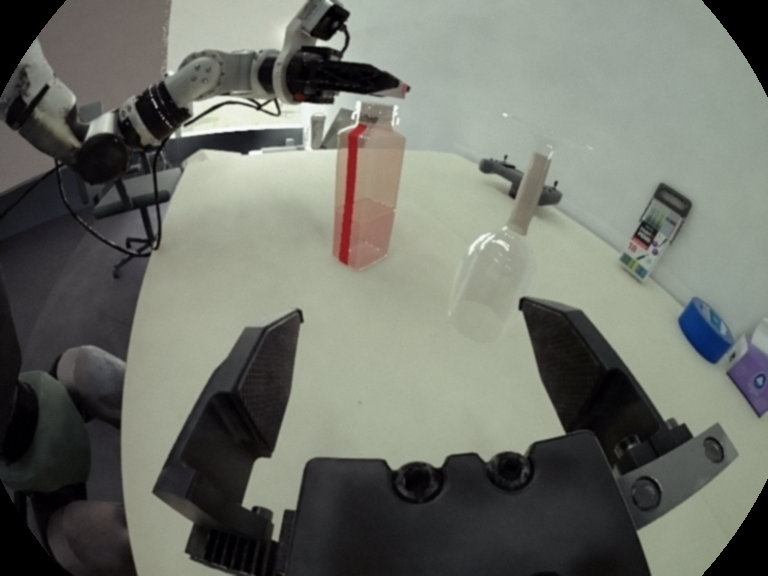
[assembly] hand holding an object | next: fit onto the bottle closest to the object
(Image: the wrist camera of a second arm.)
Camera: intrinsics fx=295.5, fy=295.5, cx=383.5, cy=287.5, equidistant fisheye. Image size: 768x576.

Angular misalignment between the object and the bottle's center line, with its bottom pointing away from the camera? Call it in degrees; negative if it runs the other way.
-1
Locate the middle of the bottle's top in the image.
(377, 103)
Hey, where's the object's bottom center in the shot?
(383, 95)
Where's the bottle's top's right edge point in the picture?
(397, 106)
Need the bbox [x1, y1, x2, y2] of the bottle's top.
[357, 101, 397, 106]
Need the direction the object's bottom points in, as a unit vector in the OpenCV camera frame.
[-0.16, 0.78, 0.60]
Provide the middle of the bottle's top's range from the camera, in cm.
27.7 cm
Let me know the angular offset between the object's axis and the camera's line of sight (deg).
90°
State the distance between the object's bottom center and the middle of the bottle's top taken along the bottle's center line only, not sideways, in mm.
7.7 mm
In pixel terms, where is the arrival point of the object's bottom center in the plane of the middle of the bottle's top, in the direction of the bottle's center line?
(381, 103)
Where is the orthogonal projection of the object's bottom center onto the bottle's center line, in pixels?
(378, 95)
